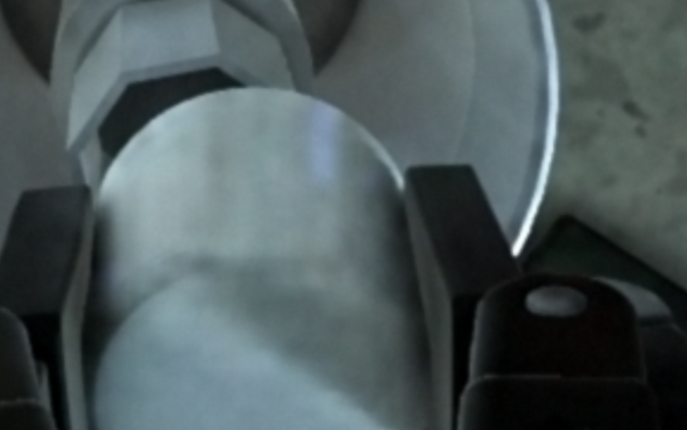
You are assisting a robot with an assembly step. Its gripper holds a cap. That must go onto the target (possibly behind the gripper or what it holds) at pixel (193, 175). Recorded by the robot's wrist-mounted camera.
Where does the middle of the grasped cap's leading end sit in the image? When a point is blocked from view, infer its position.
[252, 227]
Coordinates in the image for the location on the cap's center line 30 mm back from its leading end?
[256, 376]
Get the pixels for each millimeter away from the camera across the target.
8.4
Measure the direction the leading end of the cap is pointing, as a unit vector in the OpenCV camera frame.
[-0.03, -0.48, 0.88]
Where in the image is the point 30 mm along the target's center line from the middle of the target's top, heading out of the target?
[205, 274]
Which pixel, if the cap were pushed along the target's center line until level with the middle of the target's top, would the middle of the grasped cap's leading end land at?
[246, 194]
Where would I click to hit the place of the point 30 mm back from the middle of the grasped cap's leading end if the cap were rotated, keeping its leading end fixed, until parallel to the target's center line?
[276, 341]
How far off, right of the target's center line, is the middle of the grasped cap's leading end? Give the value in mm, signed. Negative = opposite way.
+6
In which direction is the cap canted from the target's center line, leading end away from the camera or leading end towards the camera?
towards
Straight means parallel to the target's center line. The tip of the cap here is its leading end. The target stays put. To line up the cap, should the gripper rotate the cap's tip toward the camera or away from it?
Rotate the tip 6° away from the camera.
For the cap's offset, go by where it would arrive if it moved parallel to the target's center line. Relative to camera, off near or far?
Far
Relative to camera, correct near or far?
Near
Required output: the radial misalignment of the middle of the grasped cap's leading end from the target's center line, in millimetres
7 mm
